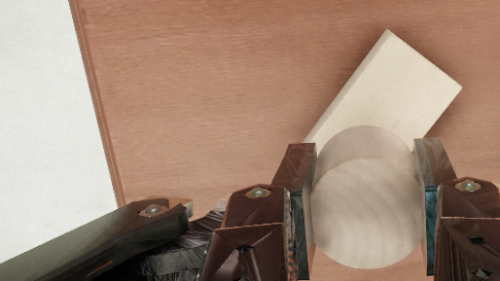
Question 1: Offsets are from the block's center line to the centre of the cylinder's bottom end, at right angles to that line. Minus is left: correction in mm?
4.2 mm
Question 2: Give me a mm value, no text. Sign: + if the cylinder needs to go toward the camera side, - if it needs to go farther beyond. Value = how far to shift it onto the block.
3.4
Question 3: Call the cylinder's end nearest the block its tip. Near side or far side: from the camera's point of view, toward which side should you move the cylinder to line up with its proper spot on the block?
Near side
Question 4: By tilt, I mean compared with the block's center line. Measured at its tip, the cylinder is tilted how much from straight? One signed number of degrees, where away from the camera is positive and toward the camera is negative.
+2°
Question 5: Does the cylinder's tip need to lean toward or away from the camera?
It needs to lean toward the camera.
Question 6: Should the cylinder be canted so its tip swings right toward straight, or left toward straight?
Left
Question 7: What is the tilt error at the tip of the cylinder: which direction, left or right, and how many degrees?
Right, 4°
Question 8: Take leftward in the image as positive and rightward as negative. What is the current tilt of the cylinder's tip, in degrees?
-4°
